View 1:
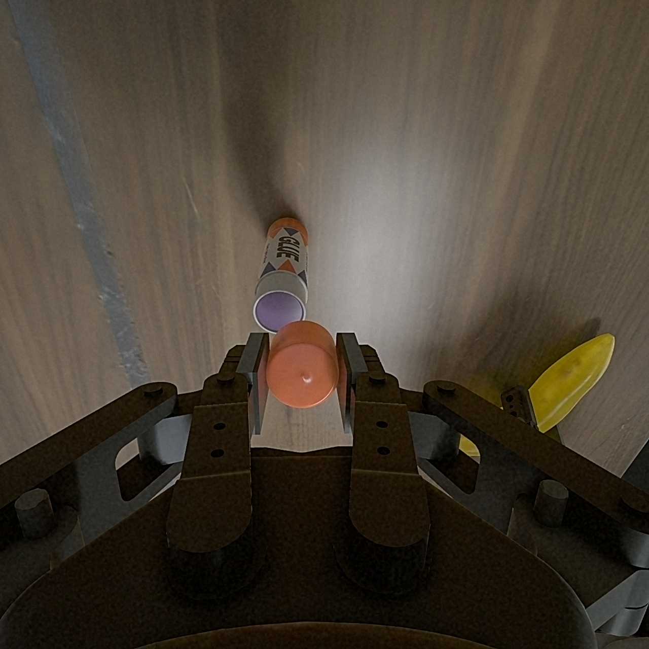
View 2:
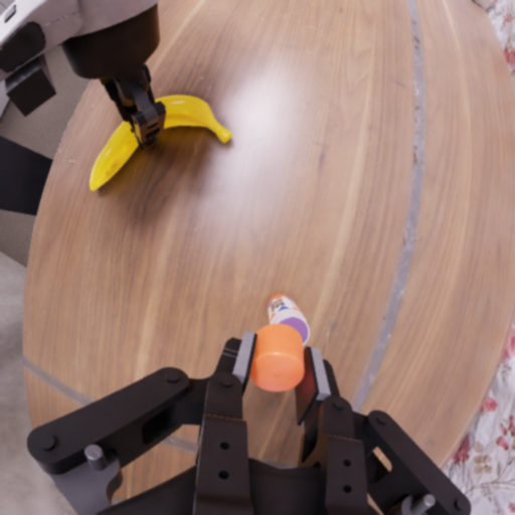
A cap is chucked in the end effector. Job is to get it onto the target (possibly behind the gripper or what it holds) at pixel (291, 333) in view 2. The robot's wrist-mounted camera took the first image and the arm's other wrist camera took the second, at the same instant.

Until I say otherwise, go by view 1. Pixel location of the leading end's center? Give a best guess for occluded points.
[303, 351]
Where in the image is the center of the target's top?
[279, 313]
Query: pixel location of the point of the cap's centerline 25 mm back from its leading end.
[302, 376]
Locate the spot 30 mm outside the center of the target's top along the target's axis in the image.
[275, 352]
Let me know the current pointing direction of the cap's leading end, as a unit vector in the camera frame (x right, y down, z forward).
[-0.04, -0.29, 0.96]
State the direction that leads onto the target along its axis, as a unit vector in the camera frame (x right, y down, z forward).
[-0.03, -0.56, 0.83]
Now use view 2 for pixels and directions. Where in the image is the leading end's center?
[277, 344]
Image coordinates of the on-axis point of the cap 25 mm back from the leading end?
[276, 374]
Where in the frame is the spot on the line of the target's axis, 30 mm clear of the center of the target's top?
[297, 349]
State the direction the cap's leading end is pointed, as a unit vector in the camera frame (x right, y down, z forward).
[0.09, -0.29, 0.95]
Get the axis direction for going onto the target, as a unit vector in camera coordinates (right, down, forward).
[0.01, 0.00, 1.00]
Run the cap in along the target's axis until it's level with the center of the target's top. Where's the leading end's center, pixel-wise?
[274, 329]
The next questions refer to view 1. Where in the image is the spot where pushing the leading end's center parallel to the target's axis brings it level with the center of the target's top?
[303, 313]
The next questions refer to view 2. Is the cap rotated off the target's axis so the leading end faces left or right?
right
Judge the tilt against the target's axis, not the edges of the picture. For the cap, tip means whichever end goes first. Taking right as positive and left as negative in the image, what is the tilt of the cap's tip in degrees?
9°
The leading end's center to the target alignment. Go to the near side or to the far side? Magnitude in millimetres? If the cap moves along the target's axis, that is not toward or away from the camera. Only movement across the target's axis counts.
far side, 6.3 mm
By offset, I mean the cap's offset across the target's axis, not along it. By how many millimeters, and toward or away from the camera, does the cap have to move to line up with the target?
6.3 mm away from the camera.
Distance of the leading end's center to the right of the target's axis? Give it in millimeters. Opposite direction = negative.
-9.7
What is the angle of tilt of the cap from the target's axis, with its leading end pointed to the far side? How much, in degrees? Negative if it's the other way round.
-15
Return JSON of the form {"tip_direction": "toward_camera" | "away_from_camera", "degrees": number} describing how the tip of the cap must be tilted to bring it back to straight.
{"tip_direction": "away_from_camera", "degrees": 15}
